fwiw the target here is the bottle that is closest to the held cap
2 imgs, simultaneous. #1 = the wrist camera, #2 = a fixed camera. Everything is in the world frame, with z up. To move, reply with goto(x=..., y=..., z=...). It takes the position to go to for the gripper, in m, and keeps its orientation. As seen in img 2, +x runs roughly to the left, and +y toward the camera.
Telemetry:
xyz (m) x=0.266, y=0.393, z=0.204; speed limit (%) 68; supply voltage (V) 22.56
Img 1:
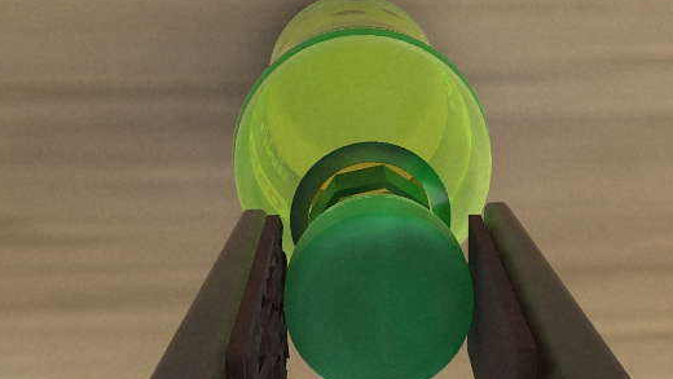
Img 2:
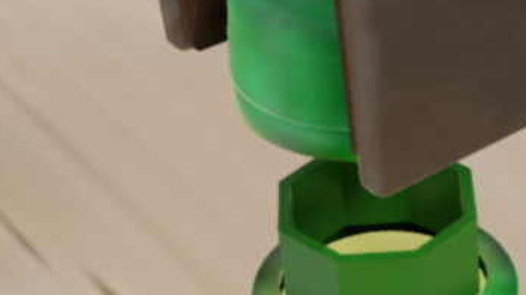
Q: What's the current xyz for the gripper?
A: x=0.266, y=0.393, z=0.204
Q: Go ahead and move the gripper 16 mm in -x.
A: goto(x=0.250, y=0.393, z=0.204)
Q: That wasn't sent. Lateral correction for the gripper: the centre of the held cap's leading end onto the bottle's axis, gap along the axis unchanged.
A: goto(x=0.266, y=0.393, z=0.204)
